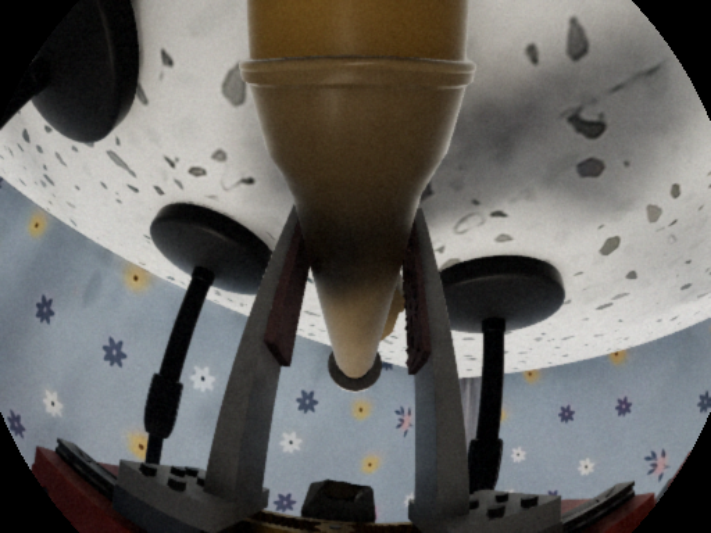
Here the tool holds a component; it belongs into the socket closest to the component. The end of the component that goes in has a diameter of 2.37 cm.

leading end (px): (354, 365)
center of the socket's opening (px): (355, 364)
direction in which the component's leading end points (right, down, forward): [-0.01, 0.63, 0.78]
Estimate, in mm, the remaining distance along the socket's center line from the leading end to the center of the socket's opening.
Hard to tell from nearly end-on: about 0 to 8 mm. A look from the side would settle it.
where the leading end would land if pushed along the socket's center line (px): (354, 365)
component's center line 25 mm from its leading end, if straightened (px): (355, 360)
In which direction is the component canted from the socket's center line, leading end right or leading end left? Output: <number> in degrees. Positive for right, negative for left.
0.0
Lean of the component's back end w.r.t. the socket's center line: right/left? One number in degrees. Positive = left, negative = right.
0.0
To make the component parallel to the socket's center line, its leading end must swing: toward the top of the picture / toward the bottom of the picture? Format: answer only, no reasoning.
up
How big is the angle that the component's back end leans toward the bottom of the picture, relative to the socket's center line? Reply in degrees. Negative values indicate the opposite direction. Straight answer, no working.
-9.0
